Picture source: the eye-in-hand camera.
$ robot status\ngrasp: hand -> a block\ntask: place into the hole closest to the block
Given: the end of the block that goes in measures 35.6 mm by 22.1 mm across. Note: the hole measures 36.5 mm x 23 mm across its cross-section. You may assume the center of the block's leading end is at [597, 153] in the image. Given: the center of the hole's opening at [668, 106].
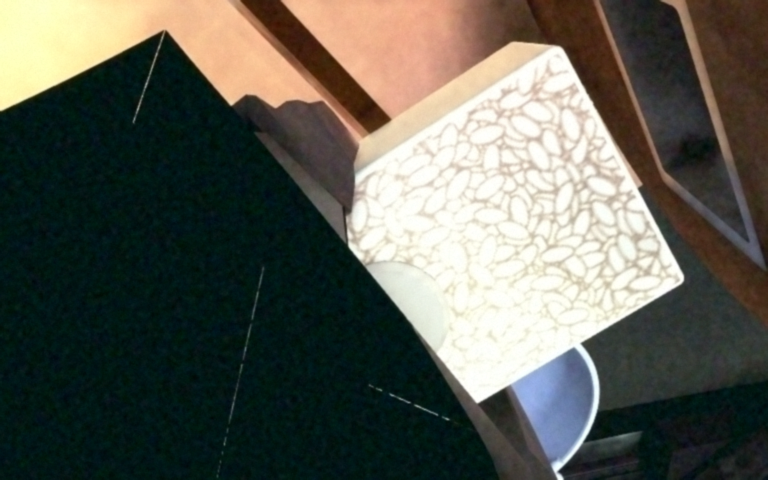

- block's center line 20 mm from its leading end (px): [472, 230]
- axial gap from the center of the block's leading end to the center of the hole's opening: 11 mm
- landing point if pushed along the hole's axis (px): [670, 110]
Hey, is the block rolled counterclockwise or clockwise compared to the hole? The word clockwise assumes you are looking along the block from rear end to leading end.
counterclockwise
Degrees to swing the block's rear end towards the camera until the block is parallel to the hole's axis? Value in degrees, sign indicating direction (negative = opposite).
-2
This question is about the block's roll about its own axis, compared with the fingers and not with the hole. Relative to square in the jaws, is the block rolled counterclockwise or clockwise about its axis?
counterclockwise
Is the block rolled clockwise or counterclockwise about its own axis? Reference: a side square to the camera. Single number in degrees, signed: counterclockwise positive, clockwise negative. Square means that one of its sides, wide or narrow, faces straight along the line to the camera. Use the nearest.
-20
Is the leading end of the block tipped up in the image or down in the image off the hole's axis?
up
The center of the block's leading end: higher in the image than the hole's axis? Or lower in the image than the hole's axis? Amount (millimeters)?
1 mm lower
